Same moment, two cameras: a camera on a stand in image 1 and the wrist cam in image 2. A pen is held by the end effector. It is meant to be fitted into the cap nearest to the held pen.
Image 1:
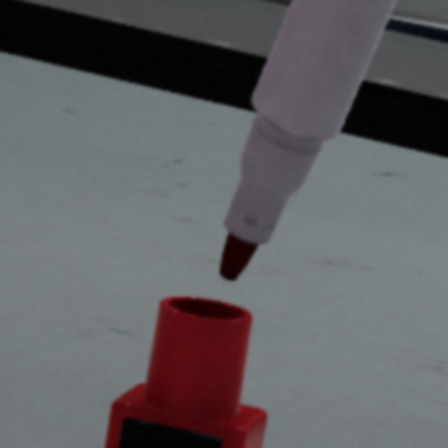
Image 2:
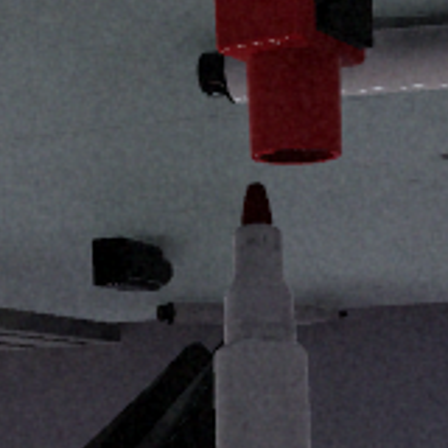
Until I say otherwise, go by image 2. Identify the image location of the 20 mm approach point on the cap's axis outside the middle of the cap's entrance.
(303, 356)

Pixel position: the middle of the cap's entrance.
(296, 156)

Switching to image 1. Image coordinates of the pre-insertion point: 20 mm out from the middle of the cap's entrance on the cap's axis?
(238, 107)

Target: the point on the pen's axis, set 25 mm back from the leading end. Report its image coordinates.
(320, 55)

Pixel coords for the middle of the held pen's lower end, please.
(227, 277)

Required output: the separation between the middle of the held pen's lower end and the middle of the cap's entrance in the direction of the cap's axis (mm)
2.4 mm

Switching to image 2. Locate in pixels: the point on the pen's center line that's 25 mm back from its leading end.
(262, 420)

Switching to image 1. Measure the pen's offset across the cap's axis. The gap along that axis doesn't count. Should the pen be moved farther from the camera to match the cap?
No

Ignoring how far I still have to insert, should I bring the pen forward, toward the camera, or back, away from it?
I should bring it forward.

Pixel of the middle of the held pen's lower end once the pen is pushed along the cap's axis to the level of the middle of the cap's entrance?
(223, 301)

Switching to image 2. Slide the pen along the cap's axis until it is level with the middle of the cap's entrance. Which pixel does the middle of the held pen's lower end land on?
(254, 161)

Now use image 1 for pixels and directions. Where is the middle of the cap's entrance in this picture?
(206, 308)

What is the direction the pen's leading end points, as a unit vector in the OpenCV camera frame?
[-0.36, 0.84, 0.41]

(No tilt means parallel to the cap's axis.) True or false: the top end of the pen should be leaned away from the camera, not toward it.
True

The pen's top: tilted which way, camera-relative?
Toward the camera.

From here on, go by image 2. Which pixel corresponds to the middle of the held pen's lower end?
(255, 185)

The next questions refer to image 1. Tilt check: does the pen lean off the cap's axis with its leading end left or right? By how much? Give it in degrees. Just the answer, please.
left, 12°

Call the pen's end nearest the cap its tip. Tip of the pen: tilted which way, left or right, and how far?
12° to the left

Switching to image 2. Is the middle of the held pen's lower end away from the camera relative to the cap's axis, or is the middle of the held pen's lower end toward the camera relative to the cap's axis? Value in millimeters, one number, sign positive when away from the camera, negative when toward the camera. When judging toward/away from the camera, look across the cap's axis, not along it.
1.7

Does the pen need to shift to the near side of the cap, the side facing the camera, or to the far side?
near
